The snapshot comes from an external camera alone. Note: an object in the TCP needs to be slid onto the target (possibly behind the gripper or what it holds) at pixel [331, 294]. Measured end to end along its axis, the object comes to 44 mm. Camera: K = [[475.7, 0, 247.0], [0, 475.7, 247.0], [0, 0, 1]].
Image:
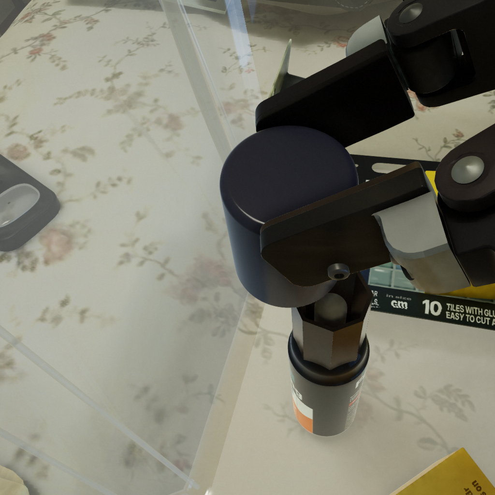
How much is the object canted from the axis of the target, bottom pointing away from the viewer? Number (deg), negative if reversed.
+8
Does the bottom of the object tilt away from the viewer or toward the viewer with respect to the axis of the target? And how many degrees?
8° away
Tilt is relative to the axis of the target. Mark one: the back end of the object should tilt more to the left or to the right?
left
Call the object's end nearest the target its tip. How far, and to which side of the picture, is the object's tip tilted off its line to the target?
3° to the left
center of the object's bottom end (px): [288, 257]
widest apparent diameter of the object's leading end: 108 px
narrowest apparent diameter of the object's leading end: 95 px
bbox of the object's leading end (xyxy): [234, 212, 342, 308]
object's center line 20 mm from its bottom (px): [288, 225]
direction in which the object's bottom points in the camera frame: [0.07, 0.48, 0.88]
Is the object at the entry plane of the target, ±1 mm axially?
no
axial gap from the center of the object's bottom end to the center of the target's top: 22 mm
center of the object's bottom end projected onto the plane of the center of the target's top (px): [290, 292]
